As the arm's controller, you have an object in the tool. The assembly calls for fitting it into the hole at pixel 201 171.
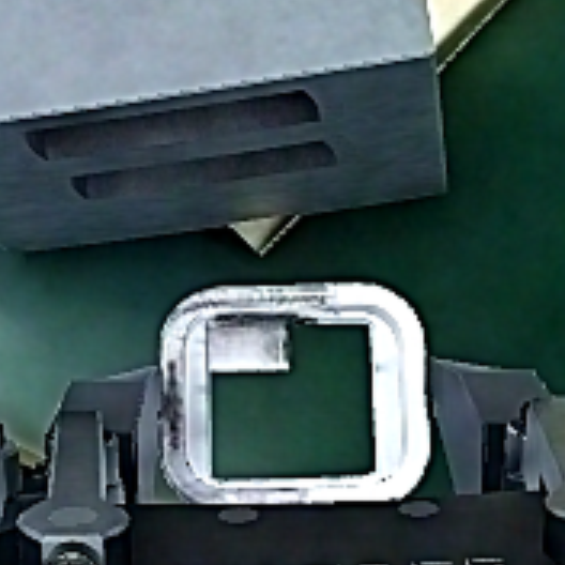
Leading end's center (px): (290, 285)
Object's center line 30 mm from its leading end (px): (295, 442)
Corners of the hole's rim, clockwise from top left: (61, 177), (329, 139), (338, 164), (86, 200)
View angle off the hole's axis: 72°
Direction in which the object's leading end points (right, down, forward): [-0.02, -0.91, 0.41]
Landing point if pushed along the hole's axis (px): (274, 145)
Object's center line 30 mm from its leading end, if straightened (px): (307, 441)
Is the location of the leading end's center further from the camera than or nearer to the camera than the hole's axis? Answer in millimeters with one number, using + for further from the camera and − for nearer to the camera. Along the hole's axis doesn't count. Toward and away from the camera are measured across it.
-12
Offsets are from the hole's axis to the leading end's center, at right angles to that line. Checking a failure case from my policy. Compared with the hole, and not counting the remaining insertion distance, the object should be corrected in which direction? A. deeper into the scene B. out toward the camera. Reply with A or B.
A
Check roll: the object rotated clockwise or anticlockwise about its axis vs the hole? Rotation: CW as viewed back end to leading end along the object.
Clockwise
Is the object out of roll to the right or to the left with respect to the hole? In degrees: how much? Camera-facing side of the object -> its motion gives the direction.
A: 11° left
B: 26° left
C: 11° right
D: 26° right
C
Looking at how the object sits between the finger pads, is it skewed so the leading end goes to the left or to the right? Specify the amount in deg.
0°
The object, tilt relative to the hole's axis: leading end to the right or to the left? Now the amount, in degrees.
Right, 4°
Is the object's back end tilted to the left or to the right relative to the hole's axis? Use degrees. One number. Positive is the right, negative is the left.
-4
